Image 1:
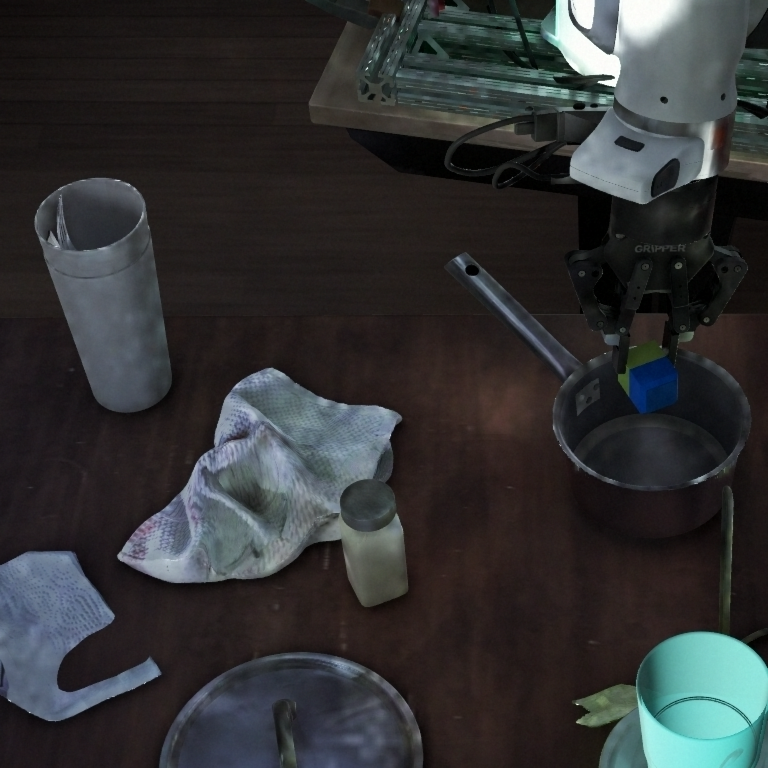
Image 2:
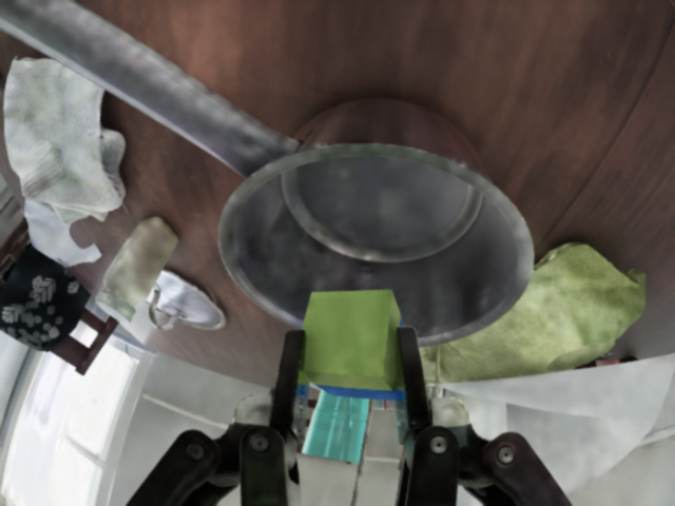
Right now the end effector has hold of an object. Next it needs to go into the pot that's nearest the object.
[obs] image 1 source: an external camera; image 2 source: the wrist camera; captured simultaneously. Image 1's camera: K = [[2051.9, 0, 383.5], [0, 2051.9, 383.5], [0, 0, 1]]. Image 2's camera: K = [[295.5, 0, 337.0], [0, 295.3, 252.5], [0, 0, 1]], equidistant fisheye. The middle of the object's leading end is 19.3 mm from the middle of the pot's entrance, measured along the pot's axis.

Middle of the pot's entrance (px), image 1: (651, 415)
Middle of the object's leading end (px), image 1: (648, 391)
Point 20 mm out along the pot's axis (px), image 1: (651, 398)
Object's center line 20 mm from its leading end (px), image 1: (648, 373)
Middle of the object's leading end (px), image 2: (364, 315)
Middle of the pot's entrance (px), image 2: (370, 288)
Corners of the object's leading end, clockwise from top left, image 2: (311, 291), (392, 288), (408, 334), (344, 334)
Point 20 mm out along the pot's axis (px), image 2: (365, 325)
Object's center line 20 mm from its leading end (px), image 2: (357, 360)
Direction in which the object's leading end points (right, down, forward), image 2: [0.18, -0.77, 0.61]
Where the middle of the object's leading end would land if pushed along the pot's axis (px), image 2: (369, 278)
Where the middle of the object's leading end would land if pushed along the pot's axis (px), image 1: (647, 408)
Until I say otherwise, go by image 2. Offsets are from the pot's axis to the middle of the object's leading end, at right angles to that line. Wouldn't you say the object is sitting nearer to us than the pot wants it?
Yes
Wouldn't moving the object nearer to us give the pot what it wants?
No
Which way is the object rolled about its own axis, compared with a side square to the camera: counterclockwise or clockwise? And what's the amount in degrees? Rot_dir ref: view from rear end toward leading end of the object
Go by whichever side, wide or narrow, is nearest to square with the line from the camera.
19° counterclockwise
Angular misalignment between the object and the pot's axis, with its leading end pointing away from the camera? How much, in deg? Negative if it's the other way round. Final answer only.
-1
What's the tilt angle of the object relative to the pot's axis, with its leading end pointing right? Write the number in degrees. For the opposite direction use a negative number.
1
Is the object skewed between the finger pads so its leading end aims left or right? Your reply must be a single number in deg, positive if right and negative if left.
9
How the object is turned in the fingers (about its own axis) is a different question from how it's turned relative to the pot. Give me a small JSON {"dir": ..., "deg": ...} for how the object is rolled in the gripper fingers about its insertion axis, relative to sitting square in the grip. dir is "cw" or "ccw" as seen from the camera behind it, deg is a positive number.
{"dir": "ccw", "deg": 16}
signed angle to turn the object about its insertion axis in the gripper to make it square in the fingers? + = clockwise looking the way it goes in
+16°
